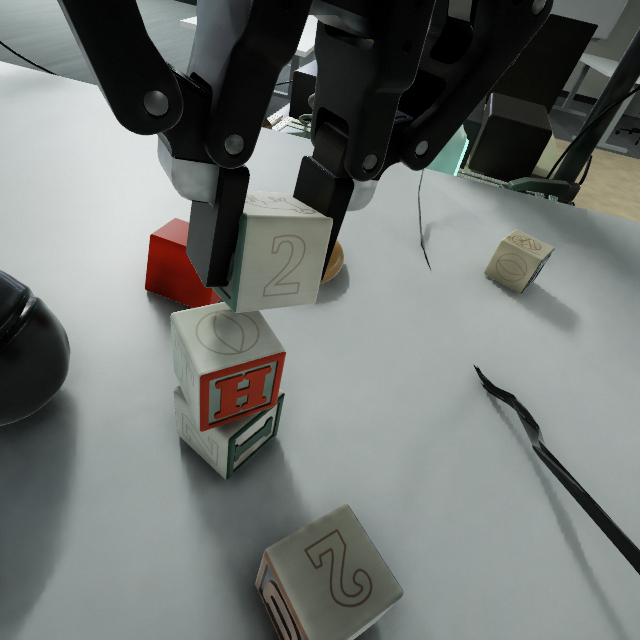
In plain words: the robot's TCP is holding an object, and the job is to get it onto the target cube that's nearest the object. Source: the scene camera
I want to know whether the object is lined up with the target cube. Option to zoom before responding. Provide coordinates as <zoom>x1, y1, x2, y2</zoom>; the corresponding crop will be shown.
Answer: <zoom>130, 140, 390, 400</zoom>
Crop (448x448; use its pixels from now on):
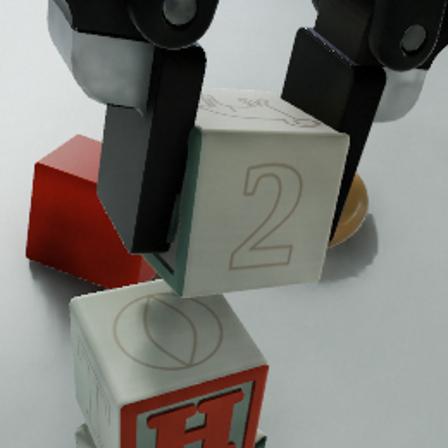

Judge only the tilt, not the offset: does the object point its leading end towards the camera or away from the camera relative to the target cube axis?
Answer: Towards

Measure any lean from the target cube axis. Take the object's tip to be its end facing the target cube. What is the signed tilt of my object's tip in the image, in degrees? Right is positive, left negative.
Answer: -2°

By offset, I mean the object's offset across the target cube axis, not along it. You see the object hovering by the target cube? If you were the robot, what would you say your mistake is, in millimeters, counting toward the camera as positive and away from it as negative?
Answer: -12.3 mm

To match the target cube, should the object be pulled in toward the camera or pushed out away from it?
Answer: Pulled in

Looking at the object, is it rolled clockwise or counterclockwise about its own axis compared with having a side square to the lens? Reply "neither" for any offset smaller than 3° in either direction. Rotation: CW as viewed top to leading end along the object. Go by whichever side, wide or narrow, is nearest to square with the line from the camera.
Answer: Counterclockwise

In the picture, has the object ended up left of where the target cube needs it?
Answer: No

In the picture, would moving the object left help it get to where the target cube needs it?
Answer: Yes

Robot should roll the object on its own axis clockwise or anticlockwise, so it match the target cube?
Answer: clockwise

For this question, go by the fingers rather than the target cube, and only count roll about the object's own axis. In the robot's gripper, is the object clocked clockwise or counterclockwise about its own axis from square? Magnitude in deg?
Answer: Counterclockwise, 3°

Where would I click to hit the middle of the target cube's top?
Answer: [168, 329]

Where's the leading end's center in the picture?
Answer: [218, 258]

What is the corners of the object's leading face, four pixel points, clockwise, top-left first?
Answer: [116, 232], [249, 224], [322, 284], [179, 301]

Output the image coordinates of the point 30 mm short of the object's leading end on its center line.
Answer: [240, 109]

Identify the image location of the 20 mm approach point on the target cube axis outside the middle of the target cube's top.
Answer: [173, 248]

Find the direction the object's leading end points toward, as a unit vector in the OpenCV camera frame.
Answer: [-0.20, 0.87, 0.45]

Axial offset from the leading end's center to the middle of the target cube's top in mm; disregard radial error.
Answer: 8.9 mm

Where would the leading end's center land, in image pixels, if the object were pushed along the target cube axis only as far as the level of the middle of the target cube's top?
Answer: [215, 291]
